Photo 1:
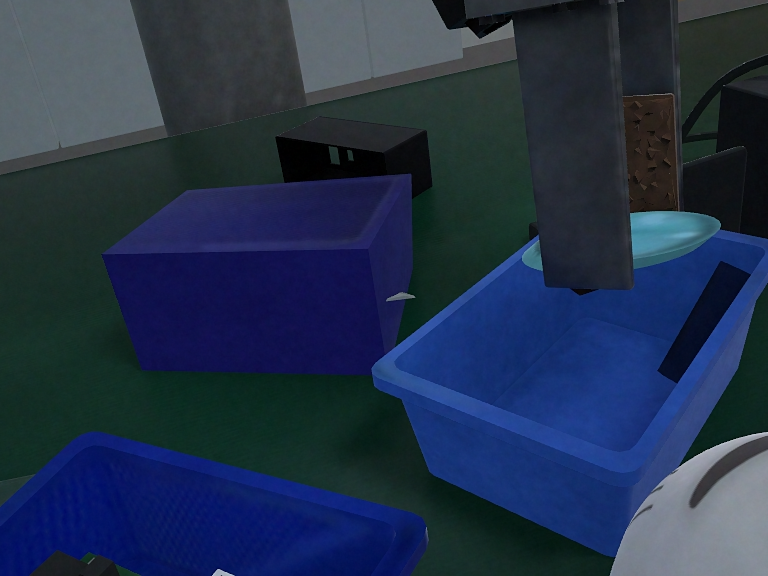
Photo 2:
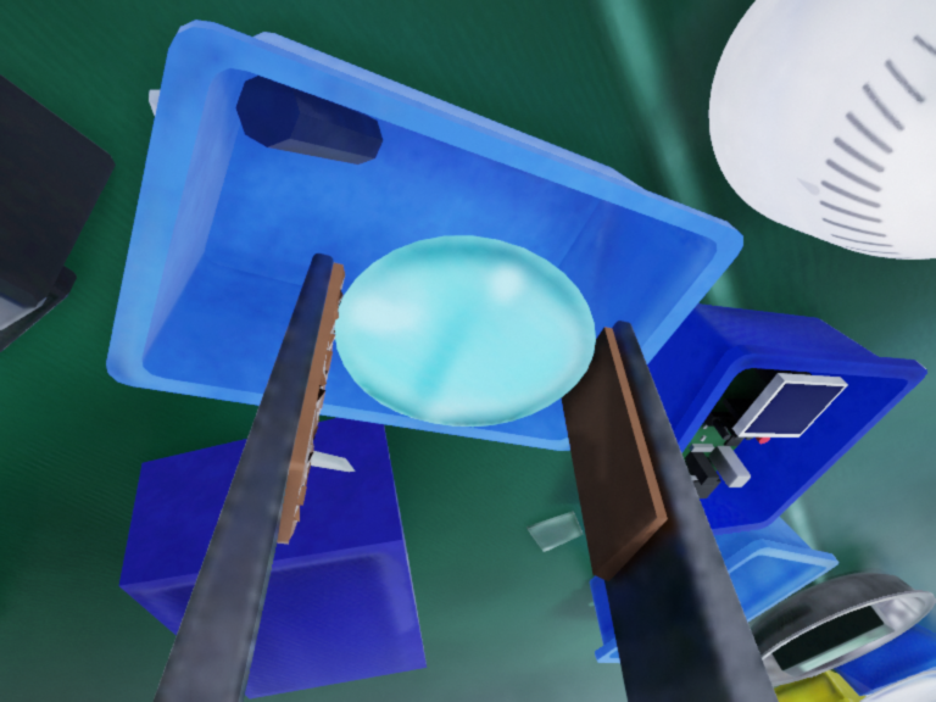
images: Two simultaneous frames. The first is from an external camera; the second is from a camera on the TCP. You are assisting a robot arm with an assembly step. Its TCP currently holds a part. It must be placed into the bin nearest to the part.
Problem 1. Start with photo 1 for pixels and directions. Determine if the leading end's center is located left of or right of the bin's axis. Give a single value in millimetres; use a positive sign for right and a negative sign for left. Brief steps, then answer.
Leading end at [613, 246], bin at [597, 305]
Gap along the axis ≈ 22.5 mm
Pushed straight in, it lands at [612, 303]
Its miss has a component of 14.8 px right
Scale that way ≈ 2.95 px/mm
Offset = 14.8 / 2.95 = 5.0 mm
=> 5.0

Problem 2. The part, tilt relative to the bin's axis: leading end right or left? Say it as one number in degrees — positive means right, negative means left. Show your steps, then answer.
Leading end at [613, 246]
10 mm back along its center line: [610, 218]
If it were straight, that would be at [613, 219]
The difference has a component of 3.2 px left
At about 3.13 px/mm, that's 3.2 / 3.13 = 1.0 mm
Its tail end leans asin(1.0 / 10) = 6° that way, so its leading end points right
=> 6

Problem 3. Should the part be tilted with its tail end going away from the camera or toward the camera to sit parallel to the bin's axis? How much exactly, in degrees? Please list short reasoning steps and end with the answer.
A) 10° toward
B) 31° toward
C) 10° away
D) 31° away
If it were straight, the part would be seen about 63° from end-on
It's seen about 73° from end-on
Its tail end leans 73 - 63 = 10° away from the camera, so its leading end points toward the camera
=> A

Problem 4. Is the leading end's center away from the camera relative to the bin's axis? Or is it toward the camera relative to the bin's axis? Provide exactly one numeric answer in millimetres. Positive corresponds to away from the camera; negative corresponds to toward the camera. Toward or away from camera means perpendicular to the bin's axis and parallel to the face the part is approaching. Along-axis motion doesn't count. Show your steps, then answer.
Photo 1: leading end at [613, 246], bin at [597, 305]
Photo 2: leading end at [463, 347], bin at [449, 305]
Let g be the gap along the axis, d the offset away from photo 1's camera, and s the offset to the right in photo 1
s ≈ 5.0 mm
In photo 1 it looks 19.9 mm out along the axis: 0.85 g + 0.52 d - 0.01 s = 19.9
In photo 2 it looks 0.0 mm across the axis (right is positive): -0.97 d + 0.25 s = 0.0
Solving: g = 22.7 mm, d = 1.3 mm
=> 1.3
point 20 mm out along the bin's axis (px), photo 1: [597, 255]
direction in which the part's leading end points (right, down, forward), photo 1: [0.18, 0.94, 0.29]
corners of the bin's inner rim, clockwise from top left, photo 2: [213, 26], [724, 246], [564, 441], [142, 372]
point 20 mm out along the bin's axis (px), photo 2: [466, 355]
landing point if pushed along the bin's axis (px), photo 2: [444, 290]

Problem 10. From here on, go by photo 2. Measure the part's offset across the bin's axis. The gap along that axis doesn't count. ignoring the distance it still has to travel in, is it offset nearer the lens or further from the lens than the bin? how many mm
nearer the lens, 5.2 mm
